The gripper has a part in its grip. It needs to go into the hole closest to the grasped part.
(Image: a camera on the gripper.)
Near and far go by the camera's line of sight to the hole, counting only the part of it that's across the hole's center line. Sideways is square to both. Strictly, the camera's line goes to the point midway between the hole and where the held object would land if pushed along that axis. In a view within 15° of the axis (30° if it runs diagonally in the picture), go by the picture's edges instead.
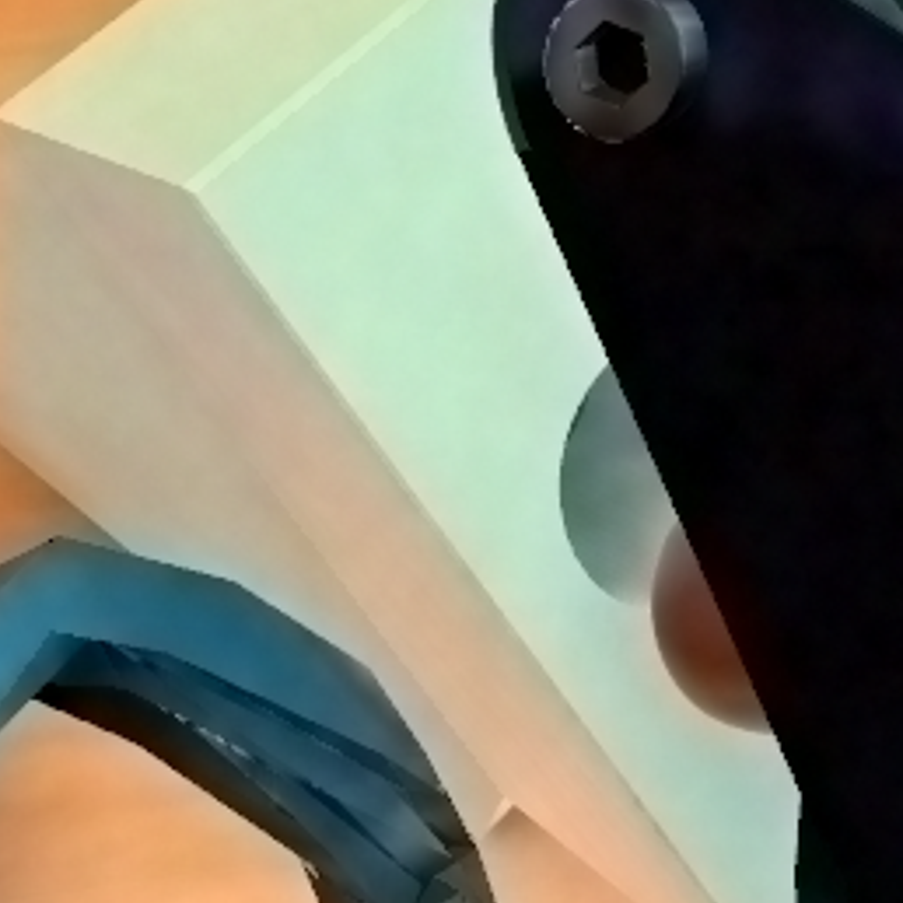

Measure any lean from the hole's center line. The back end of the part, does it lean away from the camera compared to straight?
Yes

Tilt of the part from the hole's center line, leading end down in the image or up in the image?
Down

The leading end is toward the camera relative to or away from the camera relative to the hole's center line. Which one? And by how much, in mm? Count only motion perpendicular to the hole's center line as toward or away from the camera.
0.4 mm toward

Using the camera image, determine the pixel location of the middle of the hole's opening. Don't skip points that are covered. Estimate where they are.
[685, 464]

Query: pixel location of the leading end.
[717, 606]

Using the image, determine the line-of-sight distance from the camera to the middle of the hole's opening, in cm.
19.6 cm

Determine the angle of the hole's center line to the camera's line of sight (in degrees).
33

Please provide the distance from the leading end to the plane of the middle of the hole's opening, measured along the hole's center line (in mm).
13.1

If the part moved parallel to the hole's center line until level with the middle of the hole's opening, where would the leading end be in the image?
[636, 563]
